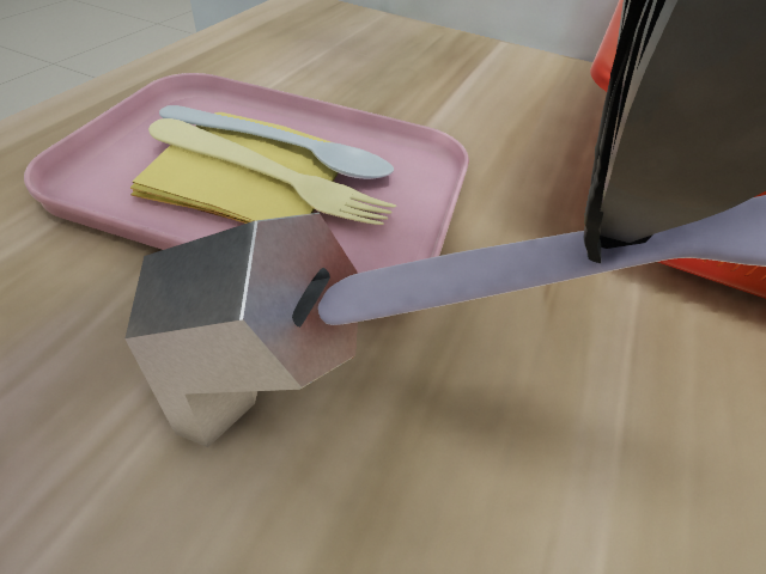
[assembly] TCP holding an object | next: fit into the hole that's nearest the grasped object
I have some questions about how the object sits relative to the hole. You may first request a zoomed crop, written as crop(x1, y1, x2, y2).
crop(220, 190, 540, 510)
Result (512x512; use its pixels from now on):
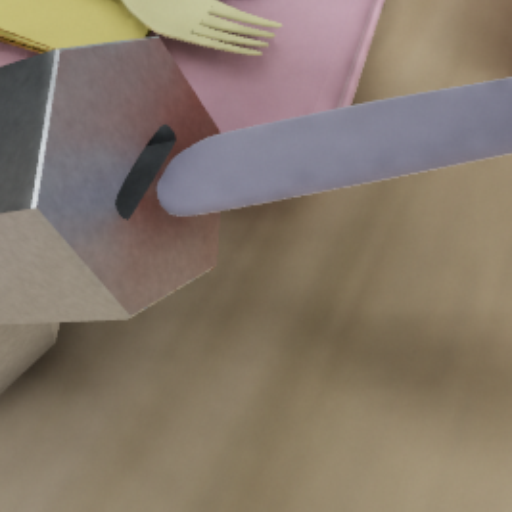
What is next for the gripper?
Move the object 0.22 cm toward the top of the picture and 0.13 cm nearer to the camera. Then slide it straight in.
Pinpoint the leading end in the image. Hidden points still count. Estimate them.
[165, 177]
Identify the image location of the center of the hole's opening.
[146, 168]
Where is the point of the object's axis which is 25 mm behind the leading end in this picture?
[284, 156]
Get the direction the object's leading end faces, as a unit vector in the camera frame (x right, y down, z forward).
[-0.83, 0.15, 0.54]
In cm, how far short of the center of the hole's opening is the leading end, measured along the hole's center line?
0.29 cm
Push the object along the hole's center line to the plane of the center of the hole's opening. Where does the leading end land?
[152, 179]
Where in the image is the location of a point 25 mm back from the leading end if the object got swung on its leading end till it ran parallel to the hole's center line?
[284, 156]
